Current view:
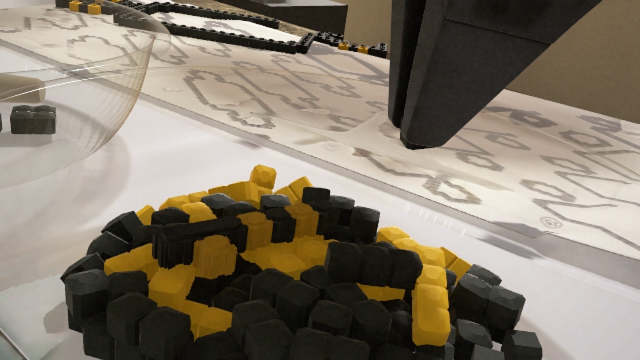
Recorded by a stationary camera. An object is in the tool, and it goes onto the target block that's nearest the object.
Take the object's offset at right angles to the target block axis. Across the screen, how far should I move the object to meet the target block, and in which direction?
3 mm to the right
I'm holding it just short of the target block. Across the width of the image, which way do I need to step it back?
To the right.
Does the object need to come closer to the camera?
Yes.
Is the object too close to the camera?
No.
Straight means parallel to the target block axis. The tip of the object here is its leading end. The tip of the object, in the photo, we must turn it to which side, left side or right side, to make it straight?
left
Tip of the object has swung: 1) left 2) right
2
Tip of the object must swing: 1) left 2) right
1
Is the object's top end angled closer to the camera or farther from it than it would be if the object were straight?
It's angled closer to the camera.
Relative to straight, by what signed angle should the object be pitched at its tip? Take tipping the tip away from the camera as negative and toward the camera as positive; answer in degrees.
+7°
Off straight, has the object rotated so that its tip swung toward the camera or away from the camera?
Away from the camera
